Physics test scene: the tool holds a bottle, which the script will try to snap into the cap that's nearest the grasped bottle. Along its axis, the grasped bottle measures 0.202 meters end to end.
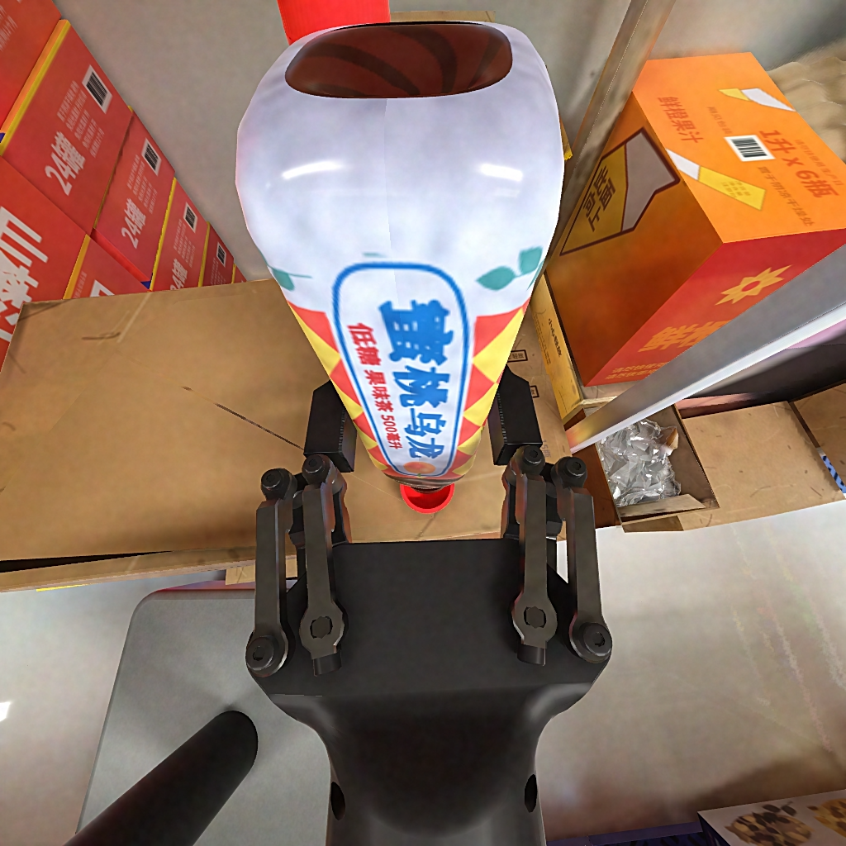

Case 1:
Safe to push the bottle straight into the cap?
No. Swing the bottle's upper end 9 deg toward the bottom of the picture, pivoting on its bottom. Shift the bottle 9 mm toward the bottom of the picture. Then guide it straight in.
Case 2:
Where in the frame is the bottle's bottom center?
[427, 470]
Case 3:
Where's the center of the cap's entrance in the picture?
[427, 484]
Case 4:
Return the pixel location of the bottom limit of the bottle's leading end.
[427, 494]
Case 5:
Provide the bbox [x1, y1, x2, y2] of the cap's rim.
[403, 461, 450, 508]
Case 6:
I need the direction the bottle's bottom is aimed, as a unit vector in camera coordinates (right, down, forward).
[0.03, 0.47, 0.88]
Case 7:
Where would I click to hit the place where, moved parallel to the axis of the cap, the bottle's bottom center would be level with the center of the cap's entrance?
[427, 473]
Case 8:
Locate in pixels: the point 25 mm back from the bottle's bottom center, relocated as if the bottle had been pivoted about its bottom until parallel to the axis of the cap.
[427, 463]
